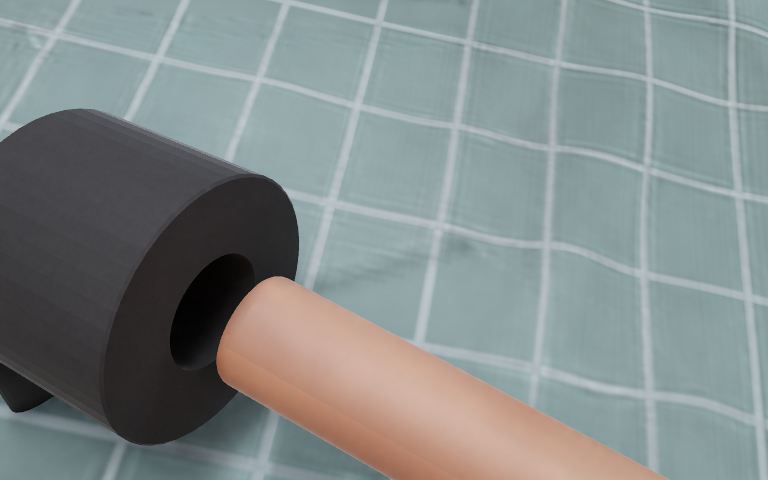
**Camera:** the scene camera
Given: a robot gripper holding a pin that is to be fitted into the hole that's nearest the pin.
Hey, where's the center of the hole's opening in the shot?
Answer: (214, 312)

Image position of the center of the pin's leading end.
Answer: (245, 324)

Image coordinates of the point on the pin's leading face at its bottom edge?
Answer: (217, 374)

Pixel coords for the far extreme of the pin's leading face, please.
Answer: (262, 331)

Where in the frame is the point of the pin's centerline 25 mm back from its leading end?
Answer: (342, 377)

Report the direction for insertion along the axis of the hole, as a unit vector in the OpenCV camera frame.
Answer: [-0.85, -0.35, 0.38]

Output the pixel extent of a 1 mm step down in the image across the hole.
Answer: 4.5

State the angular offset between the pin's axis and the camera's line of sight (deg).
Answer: 70

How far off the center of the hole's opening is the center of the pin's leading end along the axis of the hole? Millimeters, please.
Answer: 8.3 mm

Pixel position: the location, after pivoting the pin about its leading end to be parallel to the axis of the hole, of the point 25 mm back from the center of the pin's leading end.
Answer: (340, 371)

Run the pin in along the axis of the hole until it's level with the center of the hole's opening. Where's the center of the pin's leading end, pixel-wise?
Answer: (216, 309)

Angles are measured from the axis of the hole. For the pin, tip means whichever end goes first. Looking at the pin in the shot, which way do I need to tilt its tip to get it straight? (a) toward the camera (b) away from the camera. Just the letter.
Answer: b

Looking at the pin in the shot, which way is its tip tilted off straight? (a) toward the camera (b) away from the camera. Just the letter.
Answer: a

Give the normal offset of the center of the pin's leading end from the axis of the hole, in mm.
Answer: 0.7
